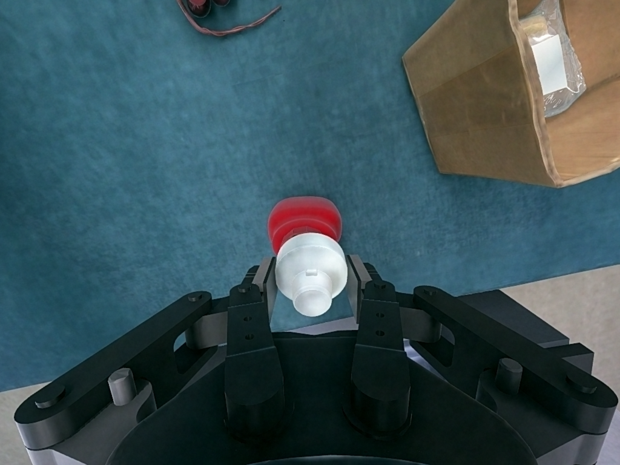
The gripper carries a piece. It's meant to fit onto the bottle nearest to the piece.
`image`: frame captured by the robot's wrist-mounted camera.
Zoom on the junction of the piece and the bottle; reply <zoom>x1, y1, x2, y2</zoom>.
<zoom>260, 220, 390, 350</zoom>
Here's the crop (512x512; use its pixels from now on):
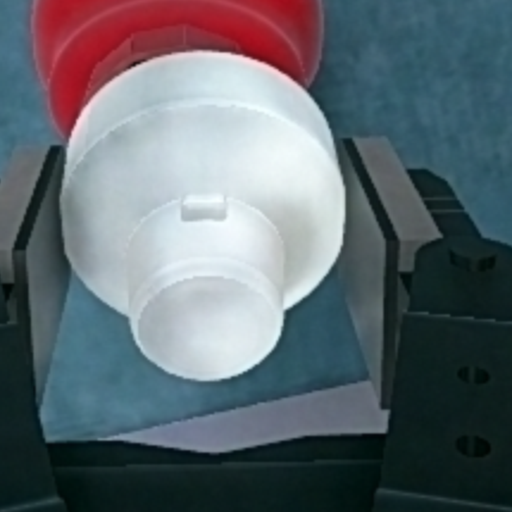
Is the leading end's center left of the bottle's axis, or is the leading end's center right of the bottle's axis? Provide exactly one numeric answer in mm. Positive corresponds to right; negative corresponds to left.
+3.8
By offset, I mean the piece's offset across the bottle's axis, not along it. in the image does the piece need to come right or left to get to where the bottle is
left
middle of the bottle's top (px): [177, 144]
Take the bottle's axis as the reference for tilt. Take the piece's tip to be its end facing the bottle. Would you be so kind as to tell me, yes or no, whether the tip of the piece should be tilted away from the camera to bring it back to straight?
Yes
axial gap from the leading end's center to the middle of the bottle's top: 17.3 mm
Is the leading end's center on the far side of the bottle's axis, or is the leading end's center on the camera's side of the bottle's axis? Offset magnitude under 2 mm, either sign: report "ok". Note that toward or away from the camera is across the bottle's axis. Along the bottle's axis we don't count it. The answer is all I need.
camera's side
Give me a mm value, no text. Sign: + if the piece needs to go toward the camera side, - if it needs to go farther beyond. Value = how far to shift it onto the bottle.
-3.1
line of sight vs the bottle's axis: 21°
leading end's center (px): [201, 166]
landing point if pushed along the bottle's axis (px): [199, 127]
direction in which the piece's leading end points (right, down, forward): [-0.02, -0.48, 0.88]
